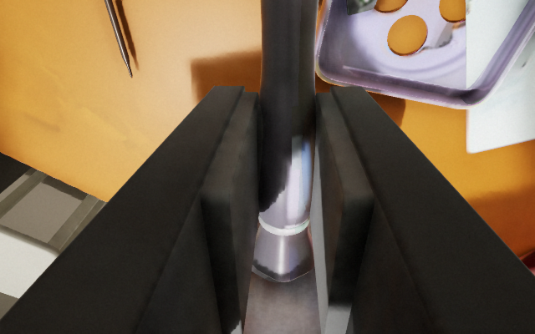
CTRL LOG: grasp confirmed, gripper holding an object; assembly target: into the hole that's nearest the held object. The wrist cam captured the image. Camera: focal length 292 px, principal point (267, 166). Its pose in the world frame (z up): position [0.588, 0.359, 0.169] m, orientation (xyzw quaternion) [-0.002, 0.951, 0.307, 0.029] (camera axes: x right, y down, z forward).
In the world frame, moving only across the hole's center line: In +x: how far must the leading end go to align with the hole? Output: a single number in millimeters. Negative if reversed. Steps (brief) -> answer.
Move right ≈ -1.9 mm, along [-1.00, 0.00, -0.01]
Move away from the camera ≈ 5.6 mm, along [0.01, 0.00, -1.00]
x: -1.9 × -1.0 + 5.6 × 0.01 = 2.0 mm
Answer: 2.0
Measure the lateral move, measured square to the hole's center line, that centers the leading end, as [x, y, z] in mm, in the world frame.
[2.0, 0.0, -5.6]
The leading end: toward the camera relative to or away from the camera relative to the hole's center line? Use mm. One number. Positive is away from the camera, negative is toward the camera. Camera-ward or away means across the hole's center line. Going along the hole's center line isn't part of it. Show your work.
Leading end at (283, 257), hole at (276, 253)
Gap along the axis ≈ 5.4 mm
Pushed straight in, it lands at (282, 269)
Its miss has a component of 15.9 px toward the camera
Scale that way ≈ 2.84 px/mm
Offset = 15.9 / 2.84 = 5.6 mm
Answer: -5.6
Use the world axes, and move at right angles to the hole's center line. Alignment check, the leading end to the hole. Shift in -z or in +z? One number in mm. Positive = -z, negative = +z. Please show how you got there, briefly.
Move right ≈ -1.9 mm, along [-1.00, 0.00, -0.01]
Move away from the camera ≈ 5.6 mm, along [0.01, 0.00, -1.00]
z: -1.9 × -0.01 + 5.6 × -1.0 = -5.6 mm
Answer: 5.6
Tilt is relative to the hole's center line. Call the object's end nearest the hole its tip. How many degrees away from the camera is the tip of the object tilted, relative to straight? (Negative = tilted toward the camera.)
-4°
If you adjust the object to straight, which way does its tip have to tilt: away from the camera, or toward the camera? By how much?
Away from the camera, 4 degrees
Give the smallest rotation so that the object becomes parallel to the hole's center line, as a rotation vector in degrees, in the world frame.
[-4, 0, 0]
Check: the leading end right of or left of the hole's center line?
right
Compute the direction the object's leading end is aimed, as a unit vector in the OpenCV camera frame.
[0.01, 0.85, 0.53]
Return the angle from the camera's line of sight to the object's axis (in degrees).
41 degrees
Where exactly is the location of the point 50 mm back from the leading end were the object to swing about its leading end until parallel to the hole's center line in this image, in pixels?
(288, 81)
